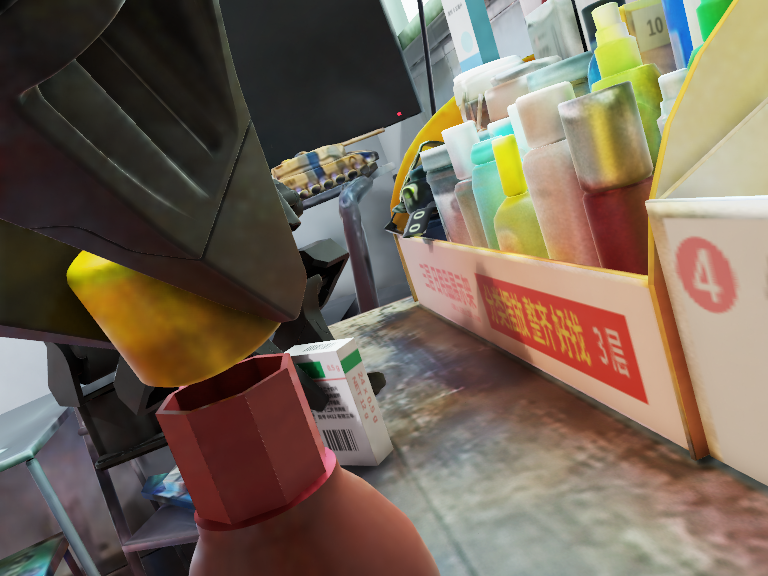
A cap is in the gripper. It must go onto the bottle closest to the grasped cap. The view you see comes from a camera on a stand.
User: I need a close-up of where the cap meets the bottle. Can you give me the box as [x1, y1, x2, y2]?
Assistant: [30, 240, 320, 530]
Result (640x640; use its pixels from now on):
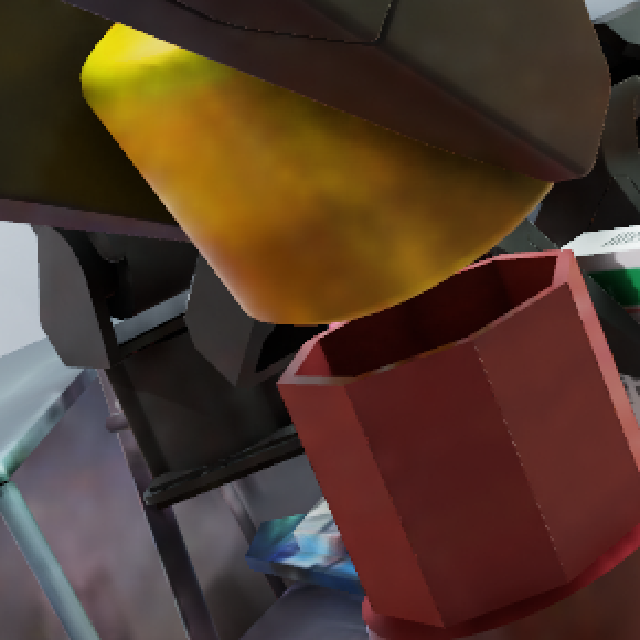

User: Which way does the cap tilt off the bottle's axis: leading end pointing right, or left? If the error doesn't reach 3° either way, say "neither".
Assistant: right

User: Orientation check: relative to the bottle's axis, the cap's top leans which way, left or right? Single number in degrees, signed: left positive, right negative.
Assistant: +10

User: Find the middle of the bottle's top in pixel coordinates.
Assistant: (431, 313)

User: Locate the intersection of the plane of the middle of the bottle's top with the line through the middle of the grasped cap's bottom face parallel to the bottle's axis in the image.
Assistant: (455, 300)

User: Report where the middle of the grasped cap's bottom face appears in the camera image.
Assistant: (420, 211)

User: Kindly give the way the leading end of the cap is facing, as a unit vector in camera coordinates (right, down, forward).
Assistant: [0.39, 0.81, 0.44]

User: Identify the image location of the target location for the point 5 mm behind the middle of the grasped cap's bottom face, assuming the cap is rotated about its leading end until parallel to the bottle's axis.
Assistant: (400, 161)

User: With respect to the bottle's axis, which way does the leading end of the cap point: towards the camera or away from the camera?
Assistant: away

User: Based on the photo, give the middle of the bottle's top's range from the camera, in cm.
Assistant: 13.3 cm

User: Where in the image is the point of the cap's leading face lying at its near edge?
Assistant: (459, 280)

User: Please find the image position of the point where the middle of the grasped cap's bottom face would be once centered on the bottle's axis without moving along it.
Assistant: (395, 223)

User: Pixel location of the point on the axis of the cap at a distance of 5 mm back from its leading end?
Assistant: (392, 168)
